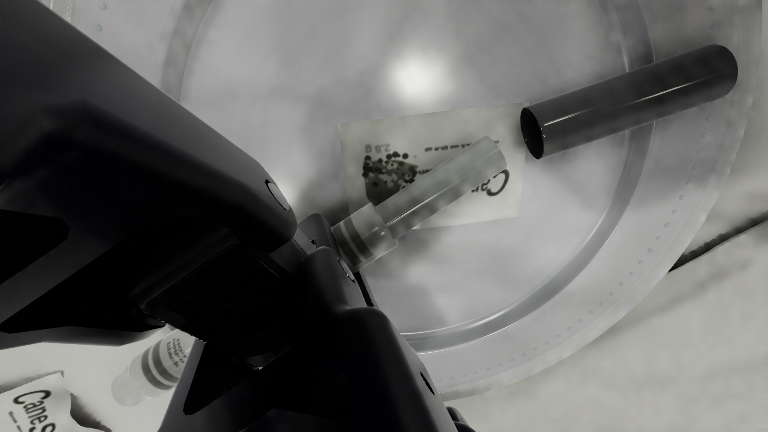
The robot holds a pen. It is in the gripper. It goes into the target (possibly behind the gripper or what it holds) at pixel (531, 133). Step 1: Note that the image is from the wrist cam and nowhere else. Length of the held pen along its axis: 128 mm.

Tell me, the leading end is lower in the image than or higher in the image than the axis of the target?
Lower
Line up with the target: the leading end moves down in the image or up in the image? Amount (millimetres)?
1.6 mm up
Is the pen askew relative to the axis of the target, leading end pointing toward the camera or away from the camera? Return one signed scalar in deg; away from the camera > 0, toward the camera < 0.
4.1
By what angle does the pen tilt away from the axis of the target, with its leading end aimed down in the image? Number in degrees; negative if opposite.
-14.5
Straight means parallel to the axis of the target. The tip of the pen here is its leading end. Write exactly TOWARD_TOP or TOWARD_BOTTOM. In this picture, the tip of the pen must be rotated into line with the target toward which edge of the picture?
TOWARD_BOTTOM
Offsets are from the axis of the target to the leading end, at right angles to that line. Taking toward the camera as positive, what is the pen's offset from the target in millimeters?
-1.9 mm
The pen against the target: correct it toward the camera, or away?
toward the camera
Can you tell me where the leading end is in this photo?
[494, 152]
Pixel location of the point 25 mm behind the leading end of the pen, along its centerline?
[418, 201]
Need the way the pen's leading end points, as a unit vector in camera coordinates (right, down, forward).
[0.84, -0.54, -0.07]
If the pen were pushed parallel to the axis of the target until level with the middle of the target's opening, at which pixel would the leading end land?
[530, 140]
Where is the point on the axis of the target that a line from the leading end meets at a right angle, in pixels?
[494, 146]
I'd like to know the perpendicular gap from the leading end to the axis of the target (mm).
2.5
